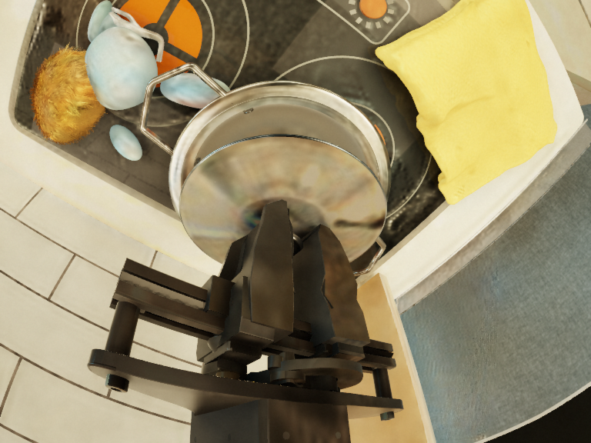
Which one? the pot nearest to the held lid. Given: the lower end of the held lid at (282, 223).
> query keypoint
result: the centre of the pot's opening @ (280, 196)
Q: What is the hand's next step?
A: Tilt the held lid's tail end 2.4 degrees to the right and 10.9 degrees toward the viewer, pivoting on its leading end. Shift the held lid 1 mm to the left. Then slide it straight in.
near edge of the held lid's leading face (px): (279, 133)
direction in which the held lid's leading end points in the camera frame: [-0.01, -0.75, 0.66]
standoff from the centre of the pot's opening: 20 mm
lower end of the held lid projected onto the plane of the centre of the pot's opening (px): (281, 196)
